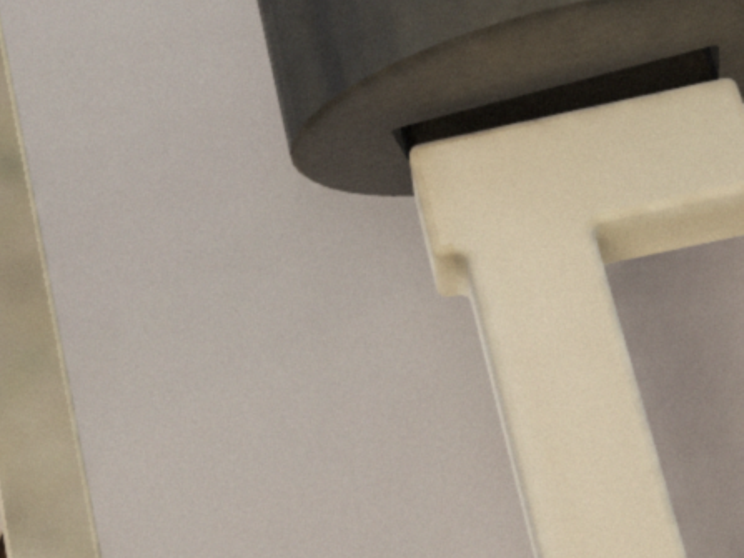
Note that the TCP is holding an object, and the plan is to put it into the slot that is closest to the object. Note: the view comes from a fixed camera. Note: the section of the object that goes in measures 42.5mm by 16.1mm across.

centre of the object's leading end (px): [568, 135]
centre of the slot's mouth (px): [556, 105]
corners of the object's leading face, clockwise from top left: [406, 143], [735, 72], [723, 127], [413, 194]
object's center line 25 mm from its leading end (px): [617, 309]
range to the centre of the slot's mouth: 25.8 cm
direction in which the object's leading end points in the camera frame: [-0.16, -0.88, 0.44]
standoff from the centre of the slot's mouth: 5.0 mm
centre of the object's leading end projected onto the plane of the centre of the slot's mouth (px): [559, 100]
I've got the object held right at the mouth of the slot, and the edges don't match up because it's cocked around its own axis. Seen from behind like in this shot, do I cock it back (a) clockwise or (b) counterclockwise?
b
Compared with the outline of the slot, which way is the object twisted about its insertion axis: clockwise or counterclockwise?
It's twisted clockwise.
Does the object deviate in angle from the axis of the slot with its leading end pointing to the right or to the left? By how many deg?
1° left
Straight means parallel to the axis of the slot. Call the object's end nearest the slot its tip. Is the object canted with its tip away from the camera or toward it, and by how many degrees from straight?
Tip away from the camera, 9°
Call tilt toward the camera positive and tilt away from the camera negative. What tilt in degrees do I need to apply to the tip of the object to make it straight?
+9°
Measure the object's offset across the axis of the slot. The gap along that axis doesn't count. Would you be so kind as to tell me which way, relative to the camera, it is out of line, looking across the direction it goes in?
Toward the camera
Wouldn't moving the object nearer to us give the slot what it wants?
No
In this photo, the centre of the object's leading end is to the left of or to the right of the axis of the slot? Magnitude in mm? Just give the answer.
0.5 mm right
